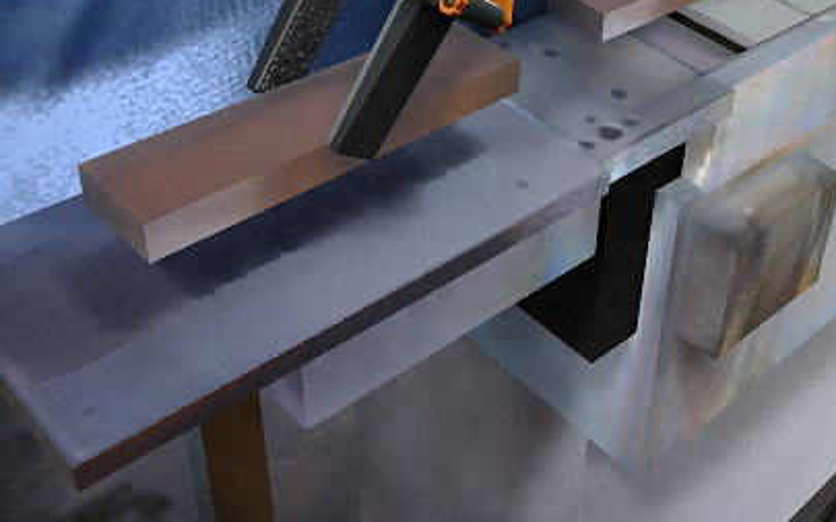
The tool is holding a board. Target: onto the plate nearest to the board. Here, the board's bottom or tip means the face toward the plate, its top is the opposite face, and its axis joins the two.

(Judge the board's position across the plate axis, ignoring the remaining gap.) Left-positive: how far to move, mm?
13 mm
